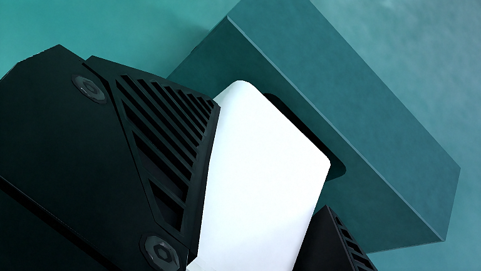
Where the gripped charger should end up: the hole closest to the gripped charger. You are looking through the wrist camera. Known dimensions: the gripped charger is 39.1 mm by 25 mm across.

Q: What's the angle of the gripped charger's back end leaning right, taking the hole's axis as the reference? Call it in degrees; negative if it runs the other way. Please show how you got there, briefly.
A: Leading end at (265, 136)
30 mm back along its center line: (225, 210)
If it were straight, that would be at (218, 210)
The difference has a component of 6.4 px right
At about 3.79 px/mm, that's 6.4 / 3.79 = 1.7 mm
Its back end leans asin(1.7 / 30) = 3° that way, so its leading end points left
Final answer: 3
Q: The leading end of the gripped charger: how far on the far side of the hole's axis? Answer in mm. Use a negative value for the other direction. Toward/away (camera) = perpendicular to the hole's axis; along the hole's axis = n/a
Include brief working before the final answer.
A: Leading end at (265, 136), hole at (286, 144)
Gap along the axis ≈ 16.3 mm
Pushed straight in, it lands at (286, 104)
Its miss has a component of 34.3 px towards the camera
Scale that way ≈ 1.93 px/mm
Offset = 34.3 / 1.93 = 17.8 mm
Final answer: -17.8
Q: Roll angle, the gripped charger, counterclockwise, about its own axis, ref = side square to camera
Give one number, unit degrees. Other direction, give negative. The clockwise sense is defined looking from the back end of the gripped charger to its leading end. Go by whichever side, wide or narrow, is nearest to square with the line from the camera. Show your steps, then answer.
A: Across its leading end, its midline runs from (219, 93) to (308, 177)
Square to the camera, that would run from (209, 106) to (321, 166)
So it's rolled about 21° clockwise
Final answer: -21
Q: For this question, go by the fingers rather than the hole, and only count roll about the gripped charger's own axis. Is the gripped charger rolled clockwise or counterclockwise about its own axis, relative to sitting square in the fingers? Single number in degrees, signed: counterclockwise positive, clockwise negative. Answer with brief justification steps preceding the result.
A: Across its leading end, its midline runs from (219, 93) to (308, 177)
Square in the fingers, that would run from (219, 93) to (308, 176)
So it's rolled about 0°
Final answer: 0
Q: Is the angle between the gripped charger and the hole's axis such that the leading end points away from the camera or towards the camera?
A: away
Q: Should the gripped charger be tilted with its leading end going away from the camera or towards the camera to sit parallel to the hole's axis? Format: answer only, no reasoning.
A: towards
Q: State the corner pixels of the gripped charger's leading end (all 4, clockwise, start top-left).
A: (197, 110), (243, 72), (337, 163), (282, 188)
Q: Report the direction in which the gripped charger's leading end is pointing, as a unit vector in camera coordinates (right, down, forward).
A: [0.39, -0.65, 0.66]
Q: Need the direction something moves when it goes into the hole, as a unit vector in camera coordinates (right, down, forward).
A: [0.45, -0.65, 0.61]
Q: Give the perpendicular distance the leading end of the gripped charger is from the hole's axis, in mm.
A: 19.2 mm
